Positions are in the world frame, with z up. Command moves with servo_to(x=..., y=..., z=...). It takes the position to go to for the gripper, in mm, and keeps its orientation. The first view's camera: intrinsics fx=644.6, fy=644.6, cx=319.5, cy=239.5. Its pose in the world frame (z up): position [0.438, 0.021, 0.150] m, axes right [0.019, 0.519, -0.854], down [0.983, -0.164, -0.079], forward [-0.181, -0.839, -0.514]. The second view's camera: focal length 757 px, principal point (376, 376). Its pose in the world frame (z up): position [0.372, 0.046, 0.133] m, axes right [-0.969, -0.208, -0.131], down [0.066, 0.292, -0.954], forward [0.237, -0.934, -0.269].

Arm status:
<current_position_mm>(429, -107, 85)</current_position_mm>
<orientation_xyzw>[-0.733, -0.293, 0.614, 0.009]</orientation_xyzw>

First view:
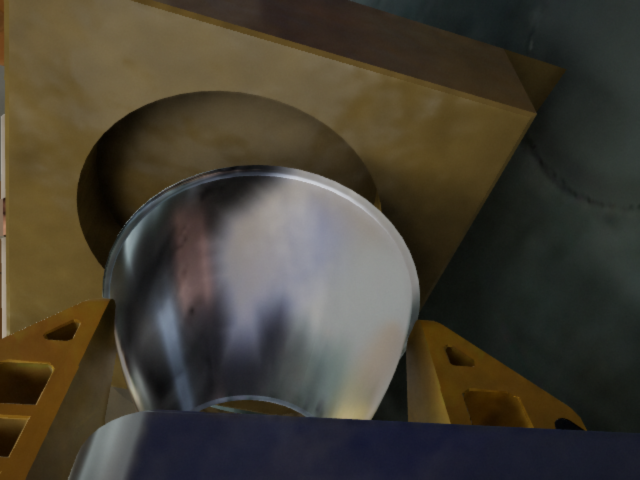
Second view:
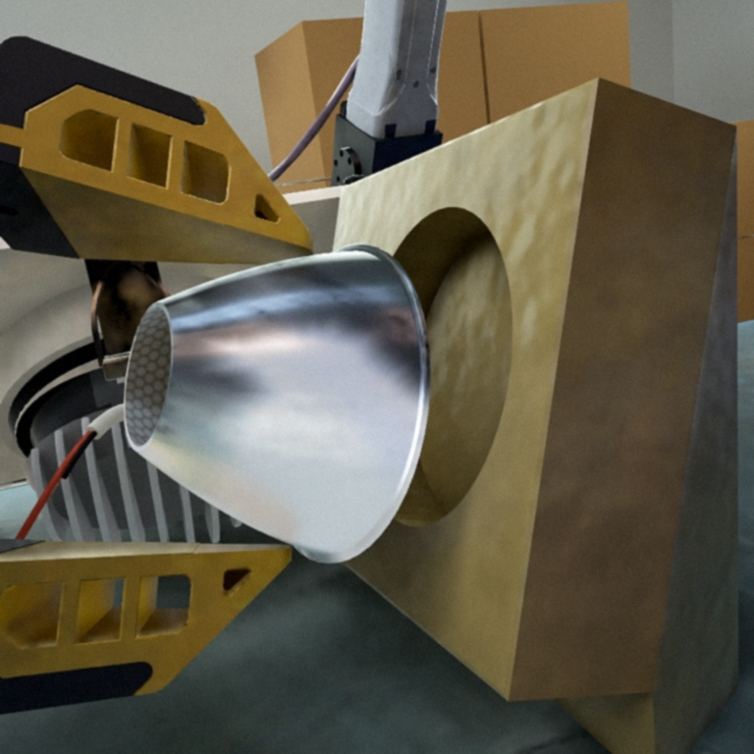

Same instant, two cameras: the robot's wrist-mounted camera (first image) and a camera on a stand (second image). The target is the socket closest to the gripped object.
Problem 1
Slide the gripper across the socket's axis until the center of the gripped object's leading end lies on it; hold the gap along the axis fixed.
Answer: servo_to(x=423, y=-105, z=96)
